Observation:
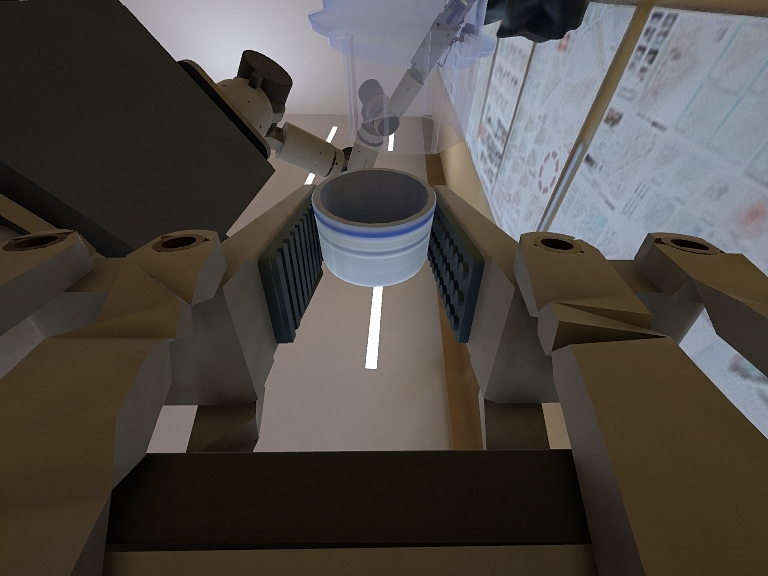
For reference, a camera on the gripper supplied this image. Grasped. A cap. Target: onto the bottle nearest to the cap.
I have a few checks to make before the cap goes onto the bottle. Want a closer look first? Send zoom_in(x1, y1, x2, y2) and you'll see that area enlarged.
zoom_in(180, 0, 520, 340)
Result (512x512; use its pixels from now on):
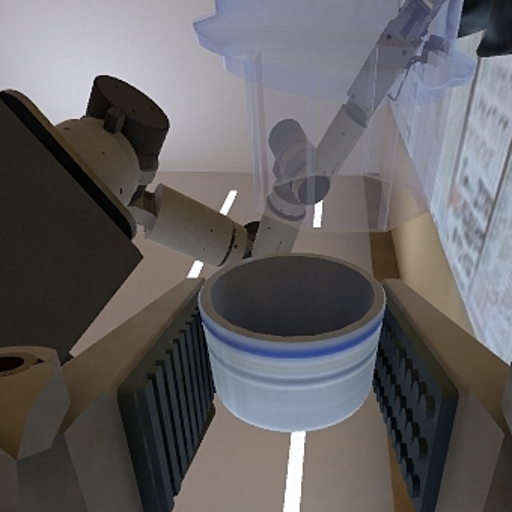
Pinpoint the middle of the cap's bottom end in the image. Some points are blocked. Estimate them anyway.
(292, 291)
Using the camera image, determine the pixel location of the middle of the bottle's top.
(341, 199)
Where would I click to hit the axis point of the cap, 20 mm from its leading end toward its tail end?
(293, 378)
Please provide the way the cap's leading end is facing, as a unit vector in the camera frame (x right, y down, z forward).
[0.01, -0.70, -0.71]
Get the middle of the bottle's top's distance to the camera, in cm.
8.0 cm
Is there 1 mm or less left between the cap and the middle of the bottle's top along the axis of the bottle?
No
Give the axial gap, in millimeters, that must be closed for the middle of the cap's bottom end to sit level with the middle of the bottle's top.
15 mm
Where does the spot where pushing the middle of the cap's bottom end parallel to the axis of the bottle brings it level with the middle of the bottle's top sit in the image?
(290, 203)
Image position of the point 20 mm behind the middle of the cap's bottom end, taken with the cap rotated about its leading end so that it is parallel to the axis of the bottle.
(294, 377)
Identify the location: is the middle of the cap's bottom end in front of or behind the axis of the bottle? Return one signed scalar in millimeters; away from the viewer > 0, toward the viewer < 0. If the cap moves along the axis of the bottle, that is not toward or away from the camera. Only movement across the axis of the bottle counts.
-2
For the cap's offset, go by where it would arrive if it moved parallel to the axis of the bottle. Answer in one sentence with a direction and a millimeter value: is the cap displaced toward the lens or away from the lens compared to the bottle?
It is displaced 2 mm toward the lens.
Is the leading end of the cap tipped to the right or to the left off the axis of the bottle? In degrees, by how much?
Right, 1°
